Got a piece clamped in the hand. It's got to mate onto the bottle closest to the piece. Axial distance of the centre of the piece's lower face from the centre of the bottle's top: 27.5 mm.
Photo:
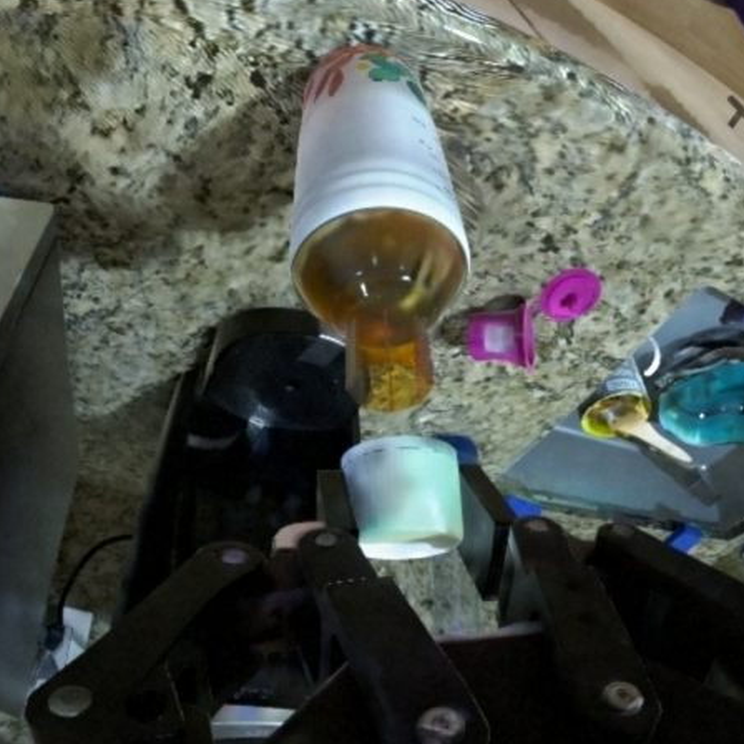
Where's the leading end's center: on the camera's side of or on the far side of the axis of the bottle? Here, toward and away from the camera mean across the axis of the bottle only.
Camera's side

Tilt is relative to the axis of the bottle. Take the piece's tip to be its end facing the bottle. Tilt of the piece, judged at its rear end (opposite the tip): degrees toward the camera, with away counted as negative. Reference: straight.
-8°

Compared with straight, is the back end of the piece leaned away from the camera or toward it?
Away from the camera

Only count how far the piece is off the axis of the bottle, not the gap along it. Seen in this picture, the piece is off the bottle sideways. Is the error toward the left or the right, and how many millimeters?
Toward the right, 1.5 mm
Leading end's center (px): (398, 459)
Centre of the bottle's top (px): (390, 387)
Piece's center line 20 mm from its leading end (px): (401, 529)
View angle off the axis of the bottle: 53°
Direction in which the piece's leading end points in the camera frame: [0.04, -0.88, 0.47]
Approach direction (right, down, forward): [0.07, -0.81, 0.59]
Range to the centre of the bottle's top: 18.7 cm
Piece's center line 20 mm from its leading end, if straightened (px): (401, 525)
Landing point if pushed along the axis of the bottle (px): (394, 379)
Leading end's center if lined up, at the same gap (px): (393, 466)
